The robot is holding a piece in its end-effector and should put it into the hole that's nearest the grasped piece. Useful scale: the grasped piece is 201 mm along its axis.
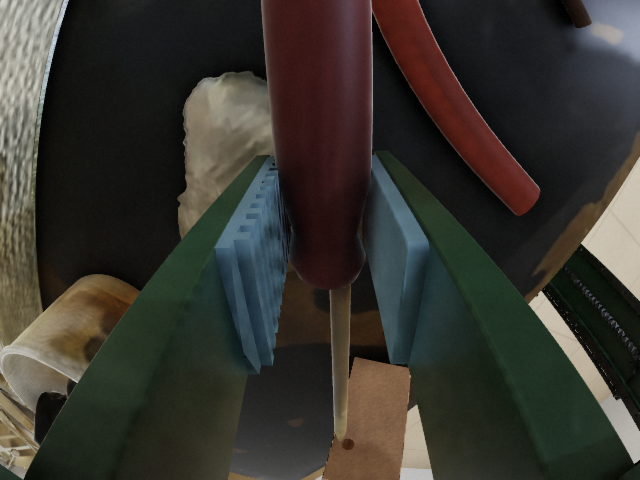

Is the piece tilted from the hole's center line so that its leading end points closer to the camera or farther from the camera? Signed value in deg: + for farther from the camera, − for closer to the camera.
+6
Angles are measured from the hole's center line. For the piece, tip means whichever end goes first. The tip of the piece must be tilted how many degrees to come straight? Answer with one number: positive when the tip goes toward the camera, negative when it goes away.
+6°
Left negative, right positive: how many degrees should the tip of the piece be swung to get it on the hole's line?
-7°
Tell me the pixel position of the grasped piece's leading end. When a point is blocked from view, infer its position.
[340, 439]
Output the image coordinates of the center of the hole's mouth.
[347, 444]
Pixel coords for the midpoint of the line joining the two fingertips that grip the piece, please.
[323, 197]
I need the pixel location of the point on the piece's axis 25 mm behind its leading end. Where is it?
[339, 420]
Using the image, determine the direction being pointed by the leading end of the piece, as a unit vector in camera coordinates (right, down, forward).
[0.05, 0.84, 0.54]
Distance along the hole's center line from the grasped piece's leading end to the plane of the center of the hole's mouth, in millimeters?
5 mm
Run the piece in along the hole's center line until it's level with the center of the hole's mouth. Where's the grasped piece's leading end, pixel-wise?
[338, 443]
